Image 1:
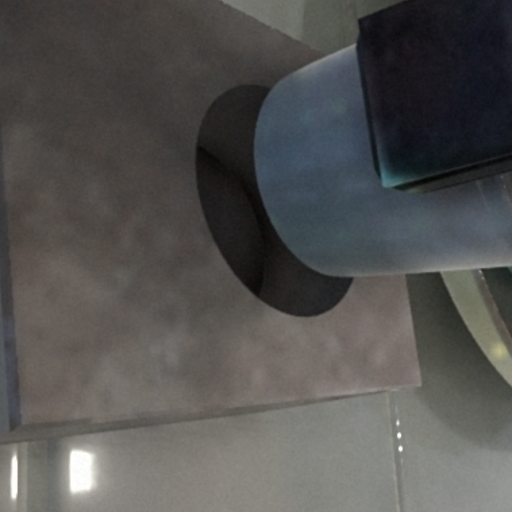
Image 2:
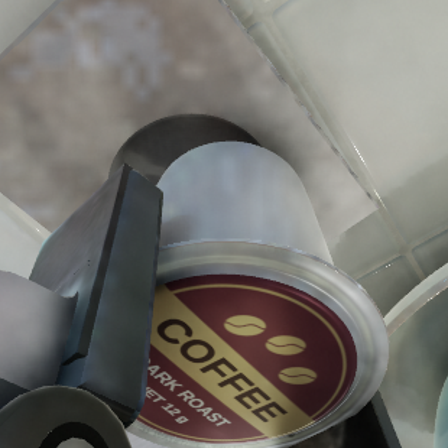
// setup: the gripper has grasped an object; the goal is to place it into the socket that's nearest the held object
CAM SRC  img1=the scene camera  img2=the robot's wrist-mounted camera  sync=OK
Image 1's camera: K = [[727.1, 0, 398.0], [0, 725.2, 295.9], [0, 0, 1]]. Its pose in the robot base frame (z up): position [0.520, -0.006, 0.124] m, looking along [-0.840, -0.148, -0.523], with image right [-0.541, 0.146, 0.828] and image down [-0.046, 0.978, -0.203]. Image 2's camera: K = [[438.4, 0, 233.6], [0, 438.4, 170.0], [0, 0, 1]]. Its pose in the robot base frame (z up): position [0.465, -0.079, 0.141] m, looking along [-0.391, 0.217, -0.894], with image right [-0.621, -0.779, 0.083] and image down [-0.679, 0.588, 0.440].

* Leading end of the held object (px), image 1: [322, 176]
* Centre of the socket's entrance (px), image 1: [288, 200]
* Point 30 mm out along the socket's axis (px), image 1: [435, 147]
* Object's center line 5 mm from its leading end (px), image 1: [344, 171]
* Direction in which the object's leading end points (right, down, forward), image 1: [-0.83, 0.10, 0.54]
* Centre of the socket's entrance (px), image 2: [192, 193]
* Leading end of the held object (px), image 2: [230, 206]
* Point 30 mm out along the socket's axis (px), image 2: [192, 271]
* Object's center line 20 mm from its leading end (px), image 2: [229, 260]
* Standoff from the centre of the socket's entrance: 2.1 mm
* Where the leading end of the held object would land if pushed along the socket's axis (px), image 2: [229, 202]
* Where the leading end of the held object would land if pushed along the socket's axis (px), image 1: [313, 179]
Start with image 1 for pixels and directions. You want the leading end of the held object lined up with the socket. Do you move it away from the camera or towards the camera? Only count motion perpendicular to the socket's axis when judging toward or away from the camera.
Towards
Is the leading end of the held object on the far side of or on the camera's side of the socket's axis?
Far side
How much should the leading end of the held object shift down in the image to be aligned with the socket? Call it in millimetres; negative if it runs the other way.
1.9
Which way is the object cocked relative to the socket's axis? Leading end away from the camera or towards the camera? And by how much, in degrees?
3 degrees away
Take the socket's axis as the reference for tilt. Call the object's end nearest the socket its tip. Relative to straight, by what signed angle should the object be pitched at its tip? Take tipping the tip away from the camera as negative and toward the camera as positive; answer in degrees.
+3°
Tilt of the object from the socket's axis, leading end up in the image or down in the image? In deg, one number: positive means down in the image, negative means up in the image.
-5
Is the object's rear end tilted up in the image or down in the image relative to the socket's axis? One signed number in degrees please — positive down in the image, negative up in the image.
5
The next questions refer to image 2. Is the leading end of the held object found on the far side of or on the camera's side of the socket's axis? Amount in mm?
3.4 mm to the far side
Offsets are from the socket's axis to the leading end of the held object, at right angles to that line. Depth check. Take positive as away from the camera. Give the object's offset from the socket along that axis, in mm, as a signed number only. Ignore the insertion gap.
+3.4
